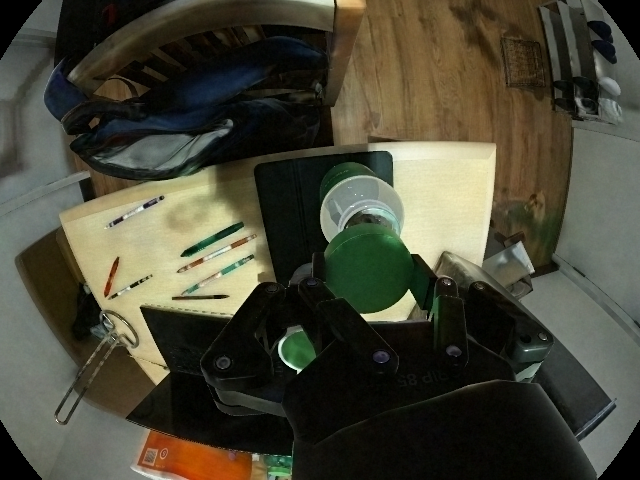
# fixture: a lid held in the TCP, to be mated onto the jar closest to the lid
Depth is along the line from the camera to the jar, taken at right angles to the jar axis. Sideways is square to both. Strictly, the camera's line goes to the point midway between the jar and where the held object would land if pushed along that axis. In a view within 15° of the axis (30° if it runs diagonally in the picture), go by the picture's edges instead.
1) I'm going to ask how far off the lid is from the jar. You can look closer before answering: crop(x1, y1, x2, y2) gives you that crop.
crop(290, 180, 460, 350)
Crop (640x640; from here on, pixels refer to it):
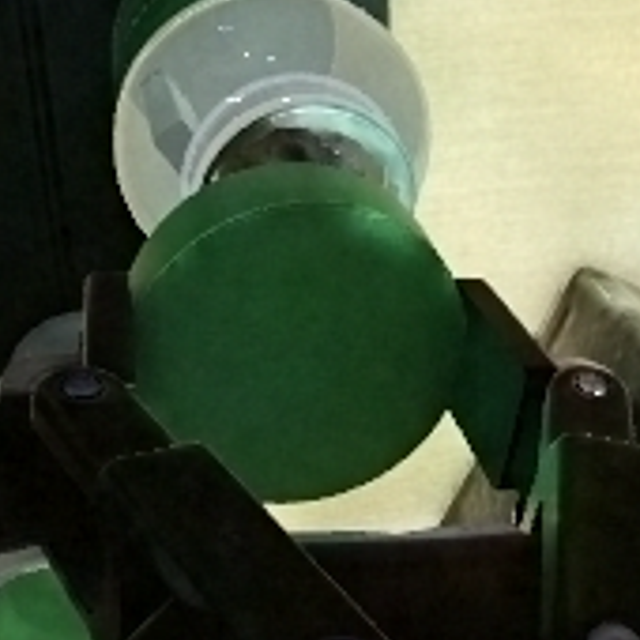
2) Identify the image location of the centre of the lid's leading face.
(284, 317)
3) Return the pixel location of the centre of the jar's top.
(308, 213)
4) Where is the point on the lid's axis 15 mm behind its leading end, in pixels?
(298, 358)
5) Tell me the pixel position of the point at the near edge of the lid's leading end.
(223, 175)
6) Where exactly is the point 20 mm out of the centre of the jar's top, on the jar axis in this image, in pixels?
(329, 255)
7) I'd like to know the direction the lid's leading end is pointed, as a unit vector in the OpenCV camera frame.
[0.01, -0.37, 0.93]
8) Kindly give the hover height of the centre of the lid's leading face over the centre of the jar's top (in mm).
32.8 mm
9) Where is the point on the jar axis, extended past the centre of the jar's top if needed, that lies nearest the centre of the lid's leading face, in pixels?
(344, 287)
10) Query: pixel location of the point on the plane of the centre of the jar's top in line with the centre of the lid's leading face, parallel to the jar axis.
(258, 240)
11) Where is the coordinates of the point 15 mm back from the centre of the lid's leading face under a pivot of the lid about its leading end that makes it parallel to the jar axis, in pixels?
(299, 362)
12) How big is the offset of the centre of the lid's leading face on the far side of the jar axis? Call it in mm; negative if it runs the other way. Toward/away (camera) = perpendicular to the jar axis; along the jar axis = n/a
1.2
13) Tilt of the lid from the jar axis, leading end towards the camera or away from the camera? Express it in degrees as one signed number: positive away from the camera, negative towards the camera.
4
